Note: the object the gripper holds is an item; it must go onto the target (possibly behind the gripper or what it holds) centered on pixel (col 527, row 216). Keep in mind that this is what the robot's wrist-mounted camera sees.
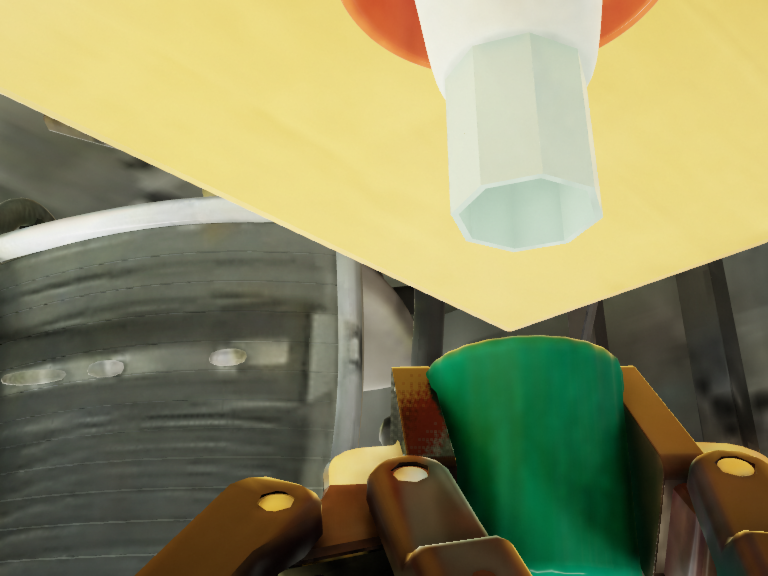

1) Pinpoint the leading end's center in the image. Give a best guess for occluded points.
[521, 368]

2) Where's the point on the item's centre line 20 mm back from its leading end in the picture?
[529, 479]

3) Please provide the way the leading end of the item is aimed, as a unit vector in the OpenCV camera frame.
[0.00, -0.90, 0.43]

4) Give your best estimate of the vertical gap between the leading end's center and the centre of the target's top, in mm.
29.9

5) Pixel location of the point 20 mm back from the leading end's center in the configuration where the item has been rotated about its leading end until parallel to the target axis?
[530, 479]

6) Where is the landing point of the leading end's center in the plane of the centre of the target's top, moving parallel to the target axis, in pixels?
[509, 223]

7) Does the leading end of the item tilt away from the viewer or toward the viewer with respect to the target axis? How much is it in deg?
1° toward

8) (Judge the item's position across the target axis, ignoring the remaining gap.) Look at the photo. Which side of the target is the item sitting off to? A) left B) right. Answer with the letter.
A

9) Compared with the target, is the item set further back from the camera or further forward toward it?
Further back

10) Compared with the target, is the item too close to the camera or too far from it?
Too far

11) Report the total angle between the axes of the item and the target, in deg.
1
